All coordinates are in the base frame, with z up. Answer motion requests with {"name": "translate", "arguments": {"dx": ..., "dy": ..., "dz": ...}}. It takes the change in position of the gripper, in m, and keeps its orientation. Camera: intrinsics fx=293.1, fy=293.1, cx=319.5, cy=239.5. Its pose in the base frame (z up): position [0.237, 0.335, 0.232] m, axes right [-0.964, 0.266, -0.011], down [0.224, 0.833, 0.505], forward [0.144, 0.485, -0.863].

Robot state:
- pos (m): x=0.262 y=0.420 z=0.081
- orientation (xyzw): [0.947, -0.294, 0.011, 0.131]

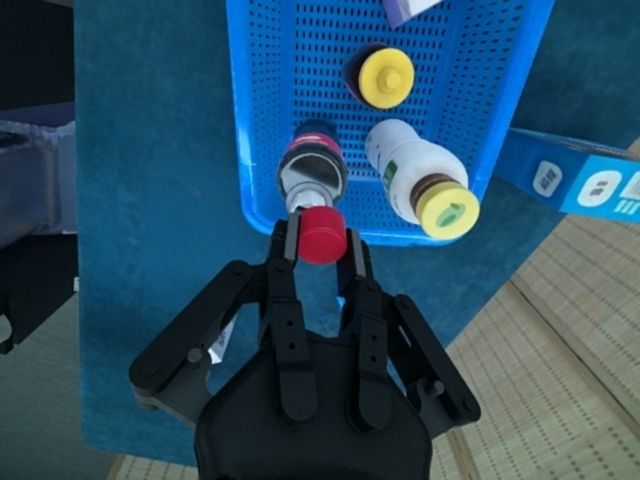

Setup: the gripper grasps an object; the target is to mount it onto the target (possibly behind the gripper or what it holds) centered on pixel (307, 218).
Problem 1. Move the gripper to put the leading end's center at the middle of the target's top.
{"name": "translate", "arguments": {"dx": 0.008, "dy": -0.002, "dz": -0.010}}

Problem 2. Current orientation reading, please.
[0.947, -0.294, 0.011, 0.131]
